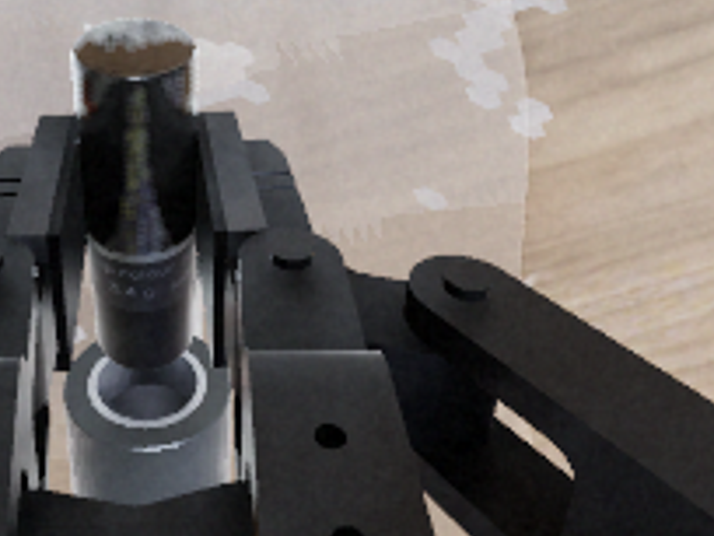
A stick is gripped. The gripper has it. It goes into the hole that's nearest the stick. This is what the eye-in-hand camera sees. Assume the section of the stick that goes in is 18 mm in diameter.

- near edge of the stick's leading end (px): (146, 373)
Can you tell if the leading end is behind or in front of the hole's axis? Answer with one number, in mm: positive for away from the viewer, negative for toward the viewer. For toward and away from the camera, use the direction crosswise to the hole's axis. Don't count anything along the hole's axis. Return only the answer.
-4.3
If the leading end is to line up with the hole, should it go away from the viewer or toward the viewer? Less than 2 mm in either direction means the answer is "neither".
away
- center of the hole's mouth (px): (147, 381)
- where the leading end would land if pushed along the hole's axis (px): (147, 397)
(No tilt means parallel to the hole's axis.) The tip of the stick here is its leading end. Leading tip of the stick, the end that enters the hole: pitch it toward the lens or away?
Toward the lens
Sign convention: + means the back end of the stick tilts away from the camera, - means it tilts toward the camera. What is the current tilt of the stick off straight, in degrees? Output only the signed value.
-9
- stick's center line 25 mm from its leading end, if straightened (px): (141, 221)
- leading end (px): (145, 334)
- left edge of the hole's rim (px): (96, 384)
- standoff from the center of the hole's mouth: 15.9 mm
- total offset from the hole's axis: 4.3 mm
